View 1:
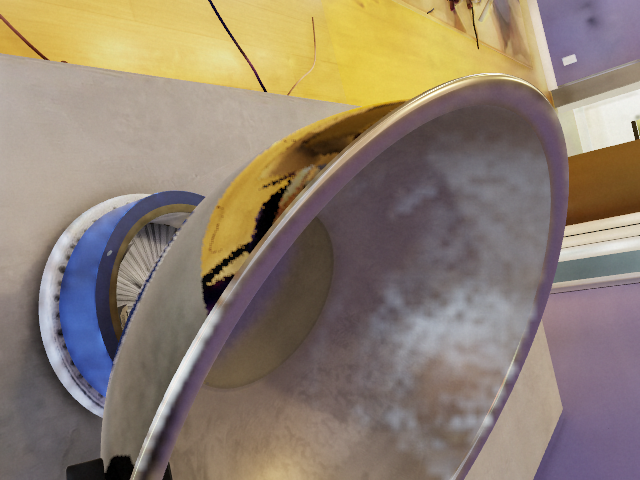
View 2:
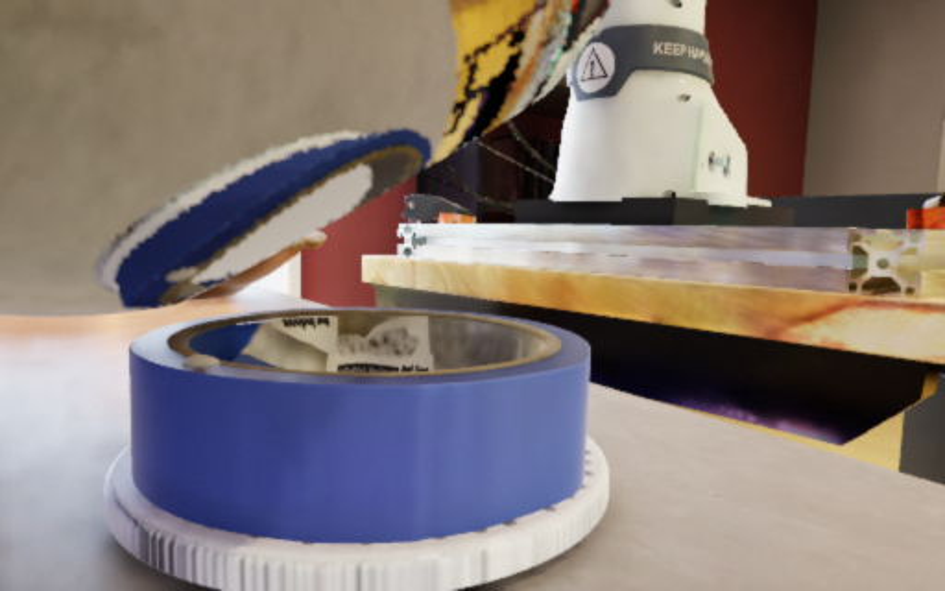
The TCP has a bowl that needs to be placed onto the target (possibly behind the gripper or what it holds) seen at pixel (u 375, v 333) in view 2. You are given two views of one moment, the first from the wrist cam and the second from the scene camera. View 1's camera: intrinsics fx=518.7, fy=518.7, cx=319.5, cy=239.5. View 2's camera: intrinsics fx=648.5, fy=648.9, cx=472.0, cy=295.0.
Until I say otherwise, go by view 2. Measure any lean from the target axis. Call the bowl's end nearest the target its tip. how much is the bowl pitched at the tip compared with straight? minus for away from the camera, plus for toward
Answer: -5°
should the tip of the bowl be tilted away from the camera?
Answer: no
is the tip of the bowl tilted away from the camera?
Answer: yes
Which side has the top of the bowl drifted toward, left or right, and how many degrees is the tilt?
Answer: Left, 32°
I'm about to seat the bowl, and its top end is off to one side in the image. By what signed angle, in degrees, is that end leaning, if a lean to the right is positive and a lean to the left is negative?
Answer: -32°
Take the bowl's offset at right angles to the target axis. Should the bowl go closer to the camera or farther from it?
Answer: Farther
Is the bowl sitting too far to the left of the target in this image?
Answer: Yes
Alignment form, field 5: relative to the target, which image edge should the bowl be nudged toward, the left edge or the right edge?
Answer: Right edge
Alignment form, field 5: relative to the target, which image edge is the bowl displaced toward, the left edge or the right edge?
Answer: Left edge
